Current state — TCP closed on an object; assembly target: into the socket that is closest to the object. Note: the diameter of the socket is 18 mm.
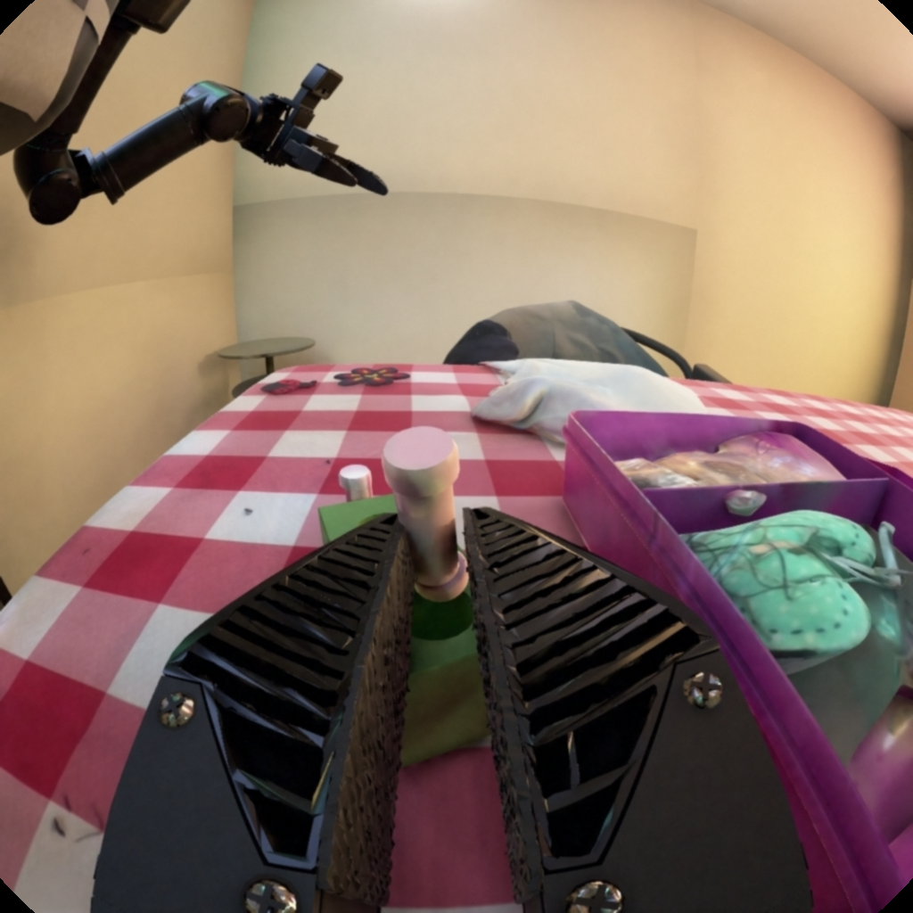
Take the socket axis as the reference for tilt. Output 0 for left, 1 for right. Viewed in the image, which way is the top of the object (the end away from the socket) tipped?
0
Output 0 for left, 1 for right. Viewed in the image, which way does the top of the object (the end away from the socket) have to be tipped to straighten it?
1
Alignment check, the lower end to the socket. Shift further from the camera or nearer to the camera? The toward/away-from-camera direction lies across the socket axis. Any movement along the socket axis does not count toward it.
nearer
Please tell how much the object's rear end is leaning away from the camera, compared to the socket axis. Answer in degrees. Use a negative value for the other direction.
-15
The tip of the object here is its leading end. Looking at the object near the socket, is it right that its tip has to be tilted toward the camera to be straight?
Yes
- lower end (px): (441, 581)
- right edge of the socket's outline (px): (476, 610)
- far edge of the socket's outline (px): (434, 582)
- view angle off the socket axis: 45 degrees
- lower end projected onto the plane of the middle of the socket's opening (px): (441, 587)
